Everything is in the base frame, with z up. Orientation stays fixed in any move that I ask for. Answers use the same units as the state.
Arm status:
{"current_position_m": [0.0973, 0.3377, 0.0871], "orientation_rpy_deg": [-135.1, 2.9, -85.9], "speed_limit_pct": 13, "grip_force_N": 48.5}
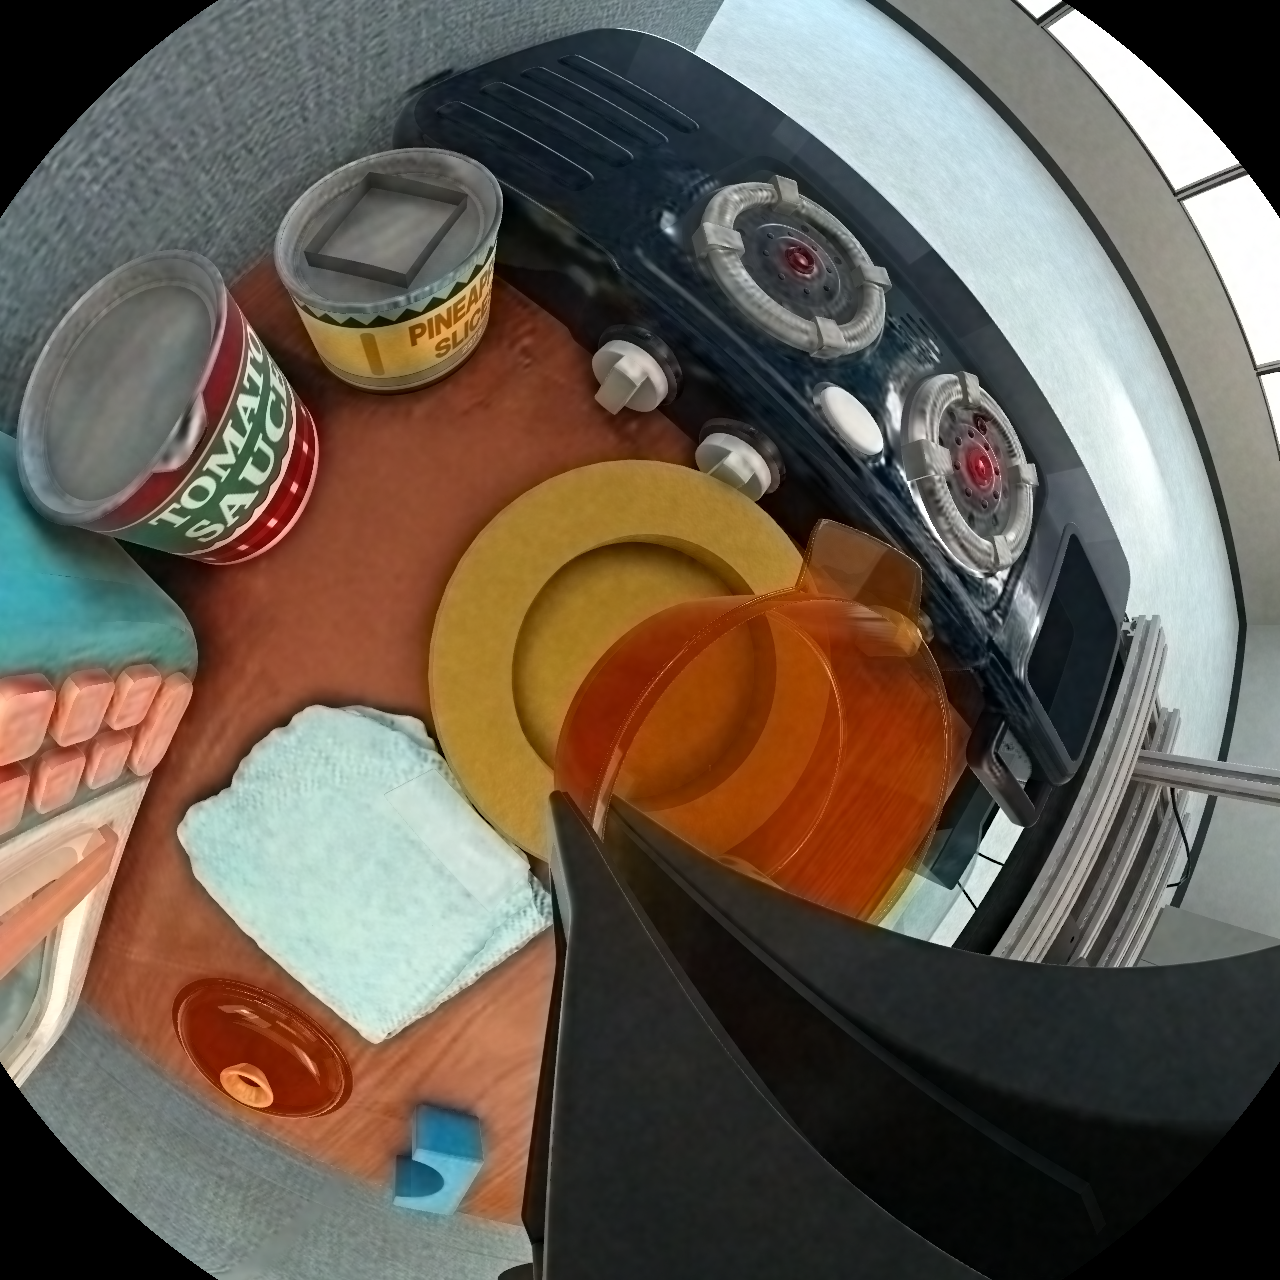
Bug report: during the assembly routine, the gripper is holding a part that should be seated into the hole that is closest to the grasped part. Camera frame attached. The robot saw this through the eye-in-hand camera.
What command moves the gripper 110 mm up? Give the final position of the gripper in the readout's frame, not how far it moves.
[0.0973, 0.3377, 0.1971]
